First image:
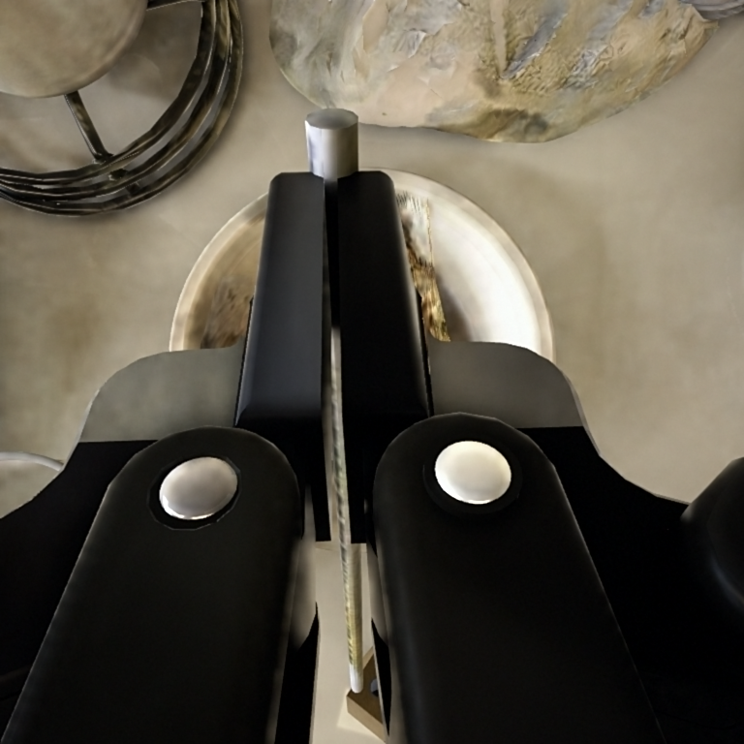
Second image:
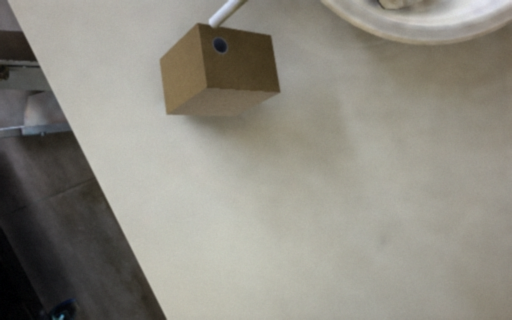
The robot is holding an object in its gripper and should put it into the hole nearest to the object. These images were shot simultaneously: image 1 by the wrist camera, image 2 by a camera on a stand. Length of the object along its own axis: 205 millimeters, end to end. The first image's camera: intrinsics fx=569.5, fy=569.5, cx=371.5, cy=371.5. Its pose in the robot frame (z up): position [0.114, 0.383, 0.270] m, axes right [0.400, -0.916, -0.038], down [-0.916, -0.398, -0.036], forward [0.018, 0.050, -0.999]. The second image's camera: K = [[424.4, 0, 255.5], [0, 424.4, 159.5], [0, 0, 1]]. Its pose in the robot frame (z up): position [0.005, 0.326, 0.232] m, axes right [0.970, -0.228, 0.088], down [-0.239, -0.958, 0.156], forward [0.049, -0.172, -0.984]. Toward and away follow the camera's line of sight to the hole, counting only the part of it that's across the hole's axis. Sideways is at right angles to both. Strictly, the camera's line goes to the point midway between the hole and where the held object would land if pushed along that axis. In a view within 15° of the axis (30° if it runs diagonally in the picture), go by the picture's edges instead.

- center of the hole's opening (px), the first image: (379, 687)
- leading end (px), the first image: (357, 686)
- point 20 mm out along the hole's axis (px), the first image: (380, 676)
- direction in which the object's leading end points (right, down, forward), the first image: [-0.01, 0.70, 0.72]
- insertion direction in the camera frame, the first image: [-0.02, 0.63, 0.78]
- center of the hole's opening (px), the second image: (220, 45)
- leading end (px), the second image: (213, 23)
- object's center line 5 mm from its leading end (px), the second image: (220, 17)
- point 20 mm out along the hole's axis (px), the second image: (247, 23)
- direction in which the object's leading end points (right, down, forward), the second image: [-0.62, 0.26, 0.74]
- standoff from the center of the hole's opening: 5 mm
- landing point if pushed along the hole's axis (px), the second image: (207, 29)
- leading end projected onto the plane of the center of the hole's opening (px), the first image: (357, 688)

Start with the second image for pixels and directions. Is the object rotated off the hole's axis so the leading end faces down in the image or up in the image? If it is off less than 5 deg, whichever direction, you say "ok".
ok

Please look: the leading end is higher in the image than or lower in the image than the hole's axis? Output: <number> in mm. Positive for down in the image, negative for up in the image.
-8

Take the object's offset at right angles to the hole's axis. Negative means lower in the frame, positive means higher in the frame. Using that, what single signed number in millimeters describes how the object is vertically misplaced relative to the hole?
+8 mm
